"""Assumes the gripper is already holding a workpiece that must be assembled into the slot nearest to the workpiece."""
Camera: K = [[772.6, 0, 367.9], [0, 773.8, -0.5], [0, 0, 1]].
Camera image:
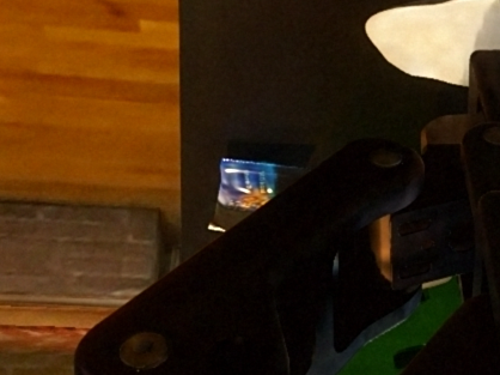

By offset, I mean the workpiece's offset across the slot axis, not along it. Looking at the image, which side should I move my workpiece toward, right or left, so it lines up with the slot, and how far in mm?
Right, 1 mm
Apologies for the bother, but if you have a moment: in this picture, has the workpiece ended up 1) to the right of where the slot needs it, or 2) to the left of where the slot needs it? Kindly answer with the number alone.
2
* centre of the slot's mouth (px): (405, 295)
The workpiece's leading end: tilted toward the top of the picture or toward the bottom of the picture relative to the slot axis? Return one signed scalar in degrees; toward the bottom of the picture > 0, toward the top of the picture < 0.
0
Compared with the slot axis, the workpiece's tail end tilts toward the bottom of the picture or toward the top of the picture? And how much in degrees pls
0°
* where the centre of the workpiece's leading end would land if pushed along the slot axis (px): (403, 312)
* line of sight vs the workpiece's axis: 14°
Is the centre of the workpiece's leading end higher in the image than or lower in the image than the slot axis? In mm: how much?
lower, 8 mm
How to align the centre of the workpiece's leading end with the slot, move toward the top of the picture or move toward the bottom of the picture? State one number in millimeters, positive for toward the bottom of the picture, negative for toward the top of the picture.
-8
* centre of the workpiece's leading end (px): (422, 280)
